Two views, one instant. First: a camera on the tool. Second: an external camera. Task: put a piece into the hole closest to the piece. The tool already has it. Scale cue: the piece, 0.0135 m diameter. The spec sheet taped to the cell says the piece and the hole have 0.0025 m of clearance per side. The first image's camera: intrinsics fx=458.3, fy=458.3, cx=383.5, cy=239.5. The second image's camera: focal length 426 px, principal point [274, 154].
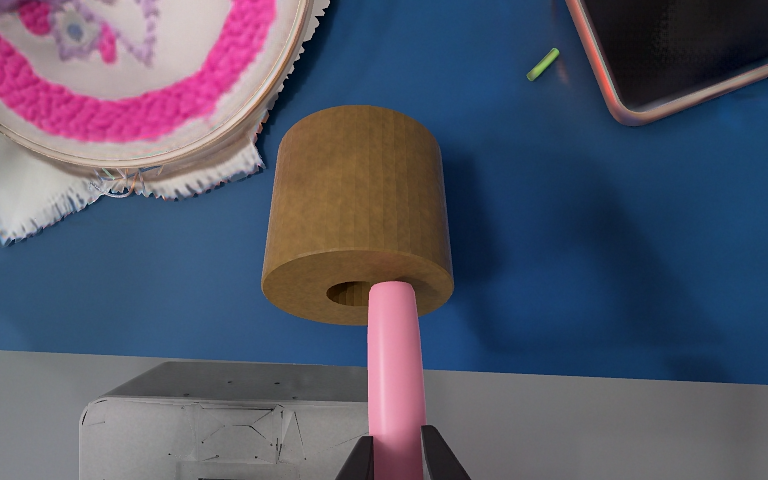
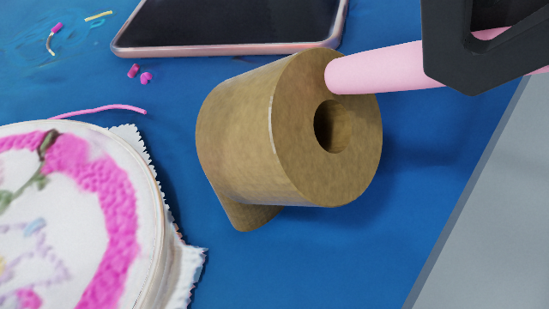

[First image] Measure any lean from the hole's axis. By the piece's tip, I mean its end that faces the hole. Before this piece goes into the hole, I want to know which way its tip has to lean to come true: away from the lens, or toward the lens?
Away from the lens

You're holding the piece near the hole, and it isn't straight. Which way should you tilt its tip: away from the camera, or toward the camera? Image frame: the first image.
away

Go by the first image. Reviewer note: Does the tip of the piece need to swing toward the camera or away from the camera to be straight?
The tip needs to swing 8° away from the camera.

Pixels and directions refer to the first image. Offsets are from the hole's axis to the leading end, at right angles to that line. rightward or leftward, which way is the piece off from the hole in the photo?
rightward

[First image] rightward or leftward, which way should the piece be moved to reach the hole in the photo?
leftward

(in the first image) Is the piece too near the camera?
Yes
